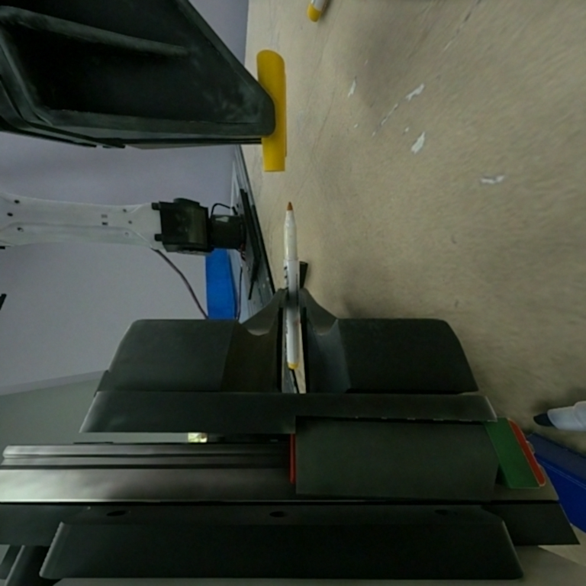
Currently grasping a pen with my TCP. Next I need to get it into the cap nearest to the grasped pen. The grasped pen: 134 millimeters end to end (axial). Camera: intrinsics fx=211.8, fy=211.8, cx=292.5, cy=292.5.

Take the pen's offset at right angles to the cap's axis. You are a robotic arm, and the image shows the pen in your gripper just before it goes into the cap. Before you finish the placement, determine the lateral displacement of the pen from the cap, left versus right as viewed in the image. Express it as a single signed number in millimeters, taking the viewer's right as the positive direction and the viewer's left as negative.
+8 mm

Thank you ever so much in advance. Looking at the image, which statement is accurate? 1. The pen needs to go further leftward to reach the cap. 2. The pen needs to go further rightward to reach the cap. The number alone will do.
1

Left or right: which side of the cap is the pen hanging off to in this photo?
right
